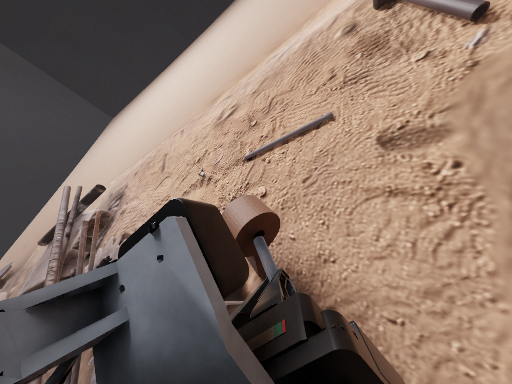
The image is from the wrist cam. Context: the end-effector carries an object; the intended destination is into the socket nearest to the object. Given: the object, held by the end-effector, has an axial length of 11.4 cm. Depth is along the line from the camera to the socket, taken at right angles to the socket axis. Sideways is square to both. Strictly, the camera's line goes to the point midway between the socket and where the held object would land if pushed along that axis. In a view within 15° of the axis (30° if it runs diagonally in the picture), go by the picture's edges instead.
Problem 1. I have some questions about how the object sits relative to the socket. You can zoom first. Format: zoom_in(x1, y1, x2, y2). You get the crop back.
zoom_in(210, 200, 310, 300)
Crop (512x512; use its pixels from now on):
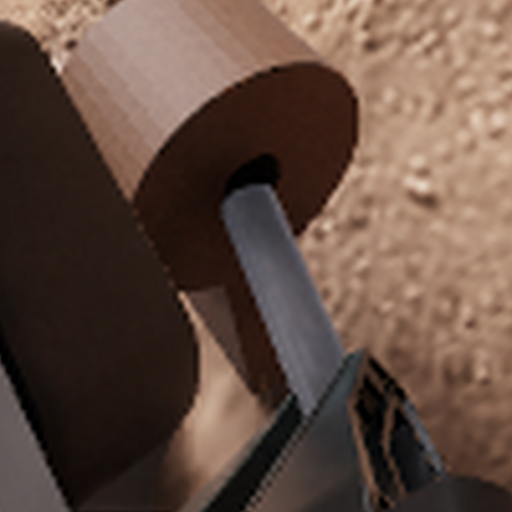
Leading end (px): [247, 202]
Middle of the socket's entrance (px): [252, 183]
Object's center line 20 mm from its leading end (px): [282, 285]
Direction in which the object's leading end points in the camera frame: [-0.35, -0.64, 0.69]
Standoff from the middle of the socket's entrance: 6.3 mm
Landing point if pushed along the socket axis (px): [231, 183]
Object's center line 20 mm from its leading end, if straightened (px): [302, 268]
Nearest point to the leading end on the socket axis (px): [268, 202]
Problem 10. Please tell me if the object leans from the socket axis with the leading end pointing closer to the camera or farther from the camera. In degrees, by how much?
3 deg closer
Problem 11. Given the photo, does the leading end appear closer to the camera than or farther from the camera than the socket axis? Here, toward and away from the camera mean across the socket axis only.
Closer
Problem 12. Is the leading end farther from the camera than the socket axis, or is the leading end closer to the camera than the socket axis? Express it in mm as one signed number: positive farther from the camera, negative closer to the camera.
-5.5
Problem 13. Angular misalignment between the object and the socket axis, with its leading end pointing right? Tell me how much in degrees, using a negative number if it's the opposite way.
+15
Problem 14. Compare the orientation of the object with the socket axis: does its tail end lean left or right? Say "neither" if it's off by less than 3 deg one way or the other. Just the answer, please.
Left
